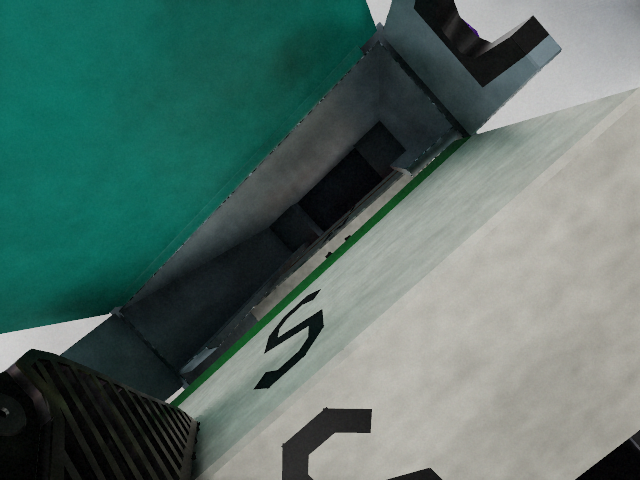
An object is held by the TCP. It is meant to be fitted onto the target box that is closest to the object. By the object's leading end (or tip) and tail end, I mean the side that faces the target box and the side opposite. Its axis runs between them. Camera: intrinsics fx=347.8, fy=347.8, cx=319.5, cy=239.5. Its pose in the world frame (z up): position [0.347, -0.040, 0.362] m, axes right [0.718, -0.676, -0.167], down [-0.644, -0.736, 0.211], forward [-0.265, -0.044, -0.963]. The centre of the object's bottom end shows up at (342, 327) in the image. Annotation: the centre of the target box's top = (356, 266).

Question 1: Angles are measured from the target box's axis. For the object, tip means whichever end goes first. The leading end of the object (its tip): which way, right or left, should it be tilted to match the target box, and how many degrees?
Right, 10°
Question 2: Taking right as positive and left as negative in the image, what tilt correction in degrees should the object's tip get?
10°
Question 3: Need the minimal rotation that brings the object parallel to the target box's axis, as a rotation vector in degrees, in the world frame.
[-5, -10, 0]
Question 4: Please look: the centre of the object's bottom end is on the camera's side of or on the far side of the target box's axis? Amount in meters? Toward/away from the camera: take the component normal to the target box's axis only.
camera's side, 0.001 m
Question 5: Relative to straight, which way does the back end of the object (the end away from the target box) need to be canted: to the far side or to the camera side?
Far side
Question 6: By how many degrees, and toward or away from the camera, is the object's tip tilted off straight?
5 degrees, away from the camera.
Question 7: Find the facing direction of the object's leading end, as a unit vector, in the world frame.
[-0.17, 0.09, -0.98]
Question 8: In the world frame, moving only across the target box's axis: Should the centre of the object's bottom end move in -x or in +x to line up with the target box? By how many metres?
-x, 0.001 m
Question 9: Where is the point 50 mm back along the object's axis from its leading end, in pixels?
(362, 426)
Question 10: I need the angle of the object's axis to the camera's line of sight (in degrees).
24°
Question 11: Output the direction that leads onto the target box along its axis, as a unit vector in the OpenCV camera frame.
[0.17, -0.21, 0.96]
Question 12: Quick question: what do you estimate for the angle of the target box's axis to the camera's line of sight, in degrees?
17°
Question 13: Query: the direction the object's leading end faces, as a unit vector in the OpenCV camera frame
[-0.02, -0.17, 0.99]
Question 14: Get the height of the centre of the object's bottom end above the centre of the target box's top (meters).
0.077 m
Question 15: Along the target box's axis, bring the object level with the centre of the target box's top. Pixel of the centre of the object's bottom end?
(356, 265)
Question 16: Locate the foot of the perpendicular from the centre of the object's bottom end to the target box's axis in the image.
(342, 329)
